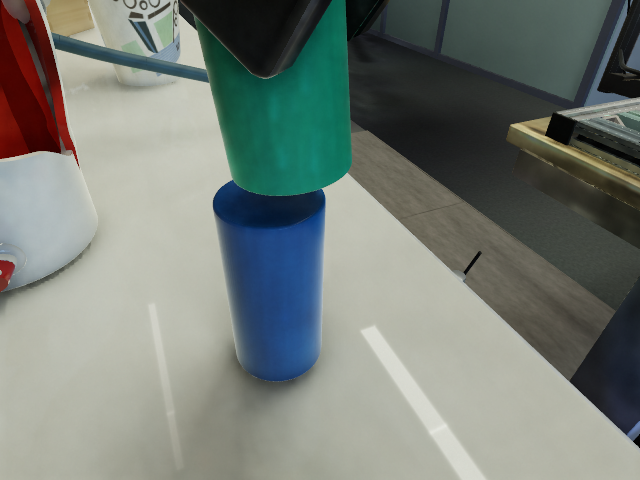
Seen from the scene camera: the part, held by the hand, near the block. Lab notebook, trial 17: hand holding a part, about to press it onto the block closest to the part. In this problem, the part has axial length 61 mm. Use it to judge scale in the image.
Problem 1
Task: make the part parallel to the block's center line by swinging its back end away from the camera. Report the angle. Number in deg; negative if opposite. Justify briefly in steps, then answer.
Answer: Leading end at (291, 166)
20 mm back along its center line: (280, 82)
If it were straight, that would be at (289, 82)
The difference has a component of 0.5 px away from the camera
At about 1.38 px/mm, that's 0.5 / 1.38 = 0.4 mm
Its back end leans asin(0.4 / 20) = 1° that way, so its leading end points towards the camera
So: -1
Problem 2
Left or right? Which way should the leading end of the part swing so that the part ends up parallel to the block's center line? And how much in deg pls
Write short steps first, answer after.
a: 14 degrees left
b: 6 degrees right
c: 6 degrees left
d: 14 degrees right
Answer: Leading end at (291, 166)
20 mm back along its center line: (280, 82)
If it were straight, that would be at (289, 82)
The difference has a component of 9.2 px left
At about 4.62 px/mm, that's 9.2 / 4.62 = 2.0 mm
Its back end leans asin(2.0 / 20) = 6° that way, so its leading end points right
So: c
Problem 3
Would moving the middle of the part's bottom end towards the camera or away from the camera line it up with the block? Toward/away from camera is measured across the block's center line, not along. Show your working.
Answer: Leading end at (291, 166), block at (269, 196)
Gap along the axis ≈ 9.8 mm
Pushed straight on, it lands at (292, 200)
Its miss has a component of 5.1 px towards the camera
Scale that way ≈ 1.98 px/mm
Offset = 5.1 / 1.98 = 2.6 mm
So: away
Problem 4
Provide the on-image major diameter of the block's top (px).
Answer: 114
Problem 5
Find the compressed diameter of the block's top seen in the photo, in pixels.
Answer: 58
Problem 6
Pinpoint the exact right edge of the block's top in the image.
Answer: (325, 194)
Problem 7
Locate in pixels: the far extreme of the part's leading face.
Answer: (289, 142)
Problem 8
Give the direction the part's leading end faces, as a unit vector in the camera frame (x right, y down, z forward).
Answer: [0.08, 0.80, 0.59]
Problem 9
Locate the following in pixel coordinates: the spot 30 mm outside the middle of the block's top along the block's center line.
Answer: (262, 78)
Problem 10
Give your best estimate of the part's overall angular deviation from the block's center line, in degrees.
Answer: 6
